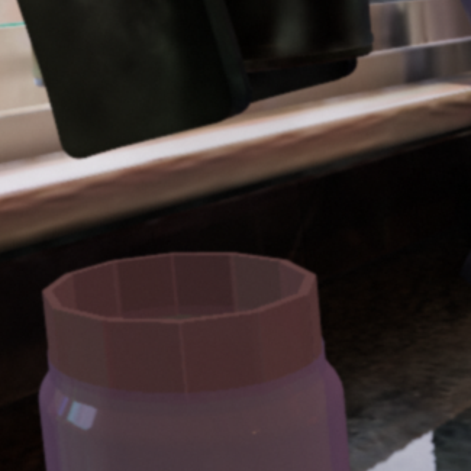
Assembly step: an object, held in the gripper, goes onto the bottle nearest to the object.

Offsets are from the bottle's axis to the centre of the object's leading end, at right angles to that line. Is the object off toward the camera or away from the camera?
toward the camera
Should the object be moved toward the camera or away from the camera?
away from the camera
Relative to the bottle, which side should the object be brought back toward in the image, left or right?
Left
